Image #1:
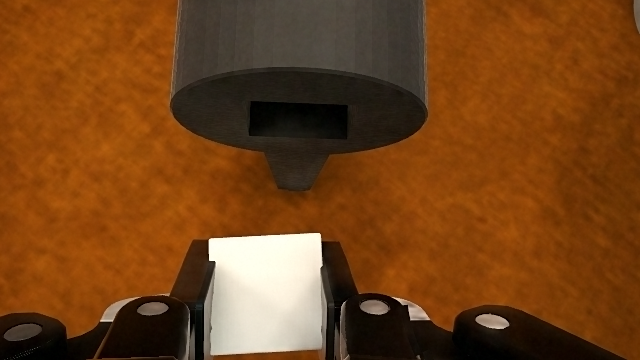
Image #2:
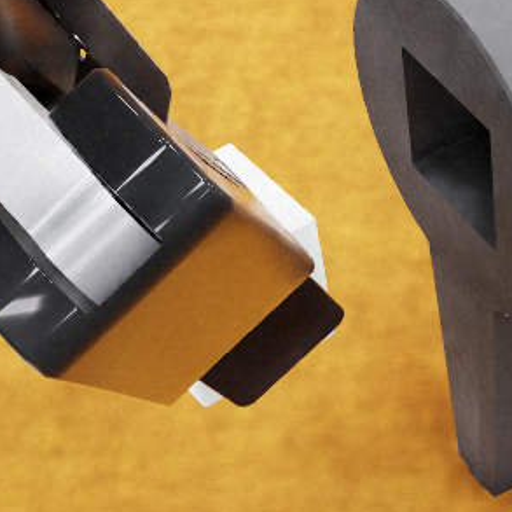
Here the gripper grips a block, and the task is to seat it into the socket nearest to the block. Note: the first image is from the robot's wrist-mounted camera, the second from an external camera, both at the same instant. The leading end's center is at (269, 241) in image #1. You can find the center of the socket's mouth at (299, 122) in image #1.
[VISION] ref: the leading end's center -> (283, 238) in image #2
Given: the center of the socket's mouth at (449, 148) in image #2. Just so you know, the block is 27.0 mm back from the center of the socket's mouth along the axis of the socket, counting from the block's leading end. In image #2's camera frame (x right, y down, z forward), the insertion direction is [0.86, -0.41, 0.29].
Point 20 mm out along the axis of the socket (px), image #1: (297, 206)
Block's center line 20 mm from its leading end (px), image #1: (272, 328)
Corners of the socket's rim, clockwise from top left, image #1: (241, 100), (359, 105), (347, 139), (249, 136)
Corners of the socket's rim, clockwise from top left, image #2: (401, 44), (489, 131), (496, 252), (412, 164)
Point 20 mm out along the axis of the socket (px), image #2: (337, 201)
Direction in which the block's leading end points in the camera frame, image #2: [0.82, -0.46, 0.34]
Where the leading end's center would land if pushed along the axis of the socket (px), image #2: (431, 168)
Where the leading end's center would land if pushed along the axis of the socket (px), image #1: (273, 132)
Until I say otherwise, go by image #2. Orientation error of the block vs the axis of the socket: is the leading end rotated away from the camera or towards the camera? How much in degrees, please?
Away, 3 degrees
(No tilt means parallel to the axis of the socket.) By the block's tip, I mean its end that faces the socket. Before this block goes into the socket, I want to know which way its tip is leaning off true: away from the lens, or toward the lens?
Away from the lens
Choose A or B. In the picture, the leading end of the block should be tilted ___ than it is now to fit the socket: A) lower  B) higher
A
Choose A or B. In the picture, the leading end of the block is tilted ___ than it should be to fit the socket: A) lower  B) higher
B
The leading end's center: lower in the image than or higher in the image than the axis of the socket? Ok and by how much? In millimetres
Lower, 2 mm
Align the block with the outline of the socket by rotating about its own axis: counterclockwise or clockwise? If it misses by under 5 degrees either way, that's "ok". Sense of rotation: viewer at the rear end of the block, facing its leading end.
ok
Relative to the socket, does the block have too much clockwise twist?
No.
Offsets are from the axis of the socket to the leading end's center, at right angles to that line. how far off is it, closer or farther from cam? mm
farther, 11 mm
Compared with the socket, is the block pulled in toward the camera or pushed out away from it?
Pushed out
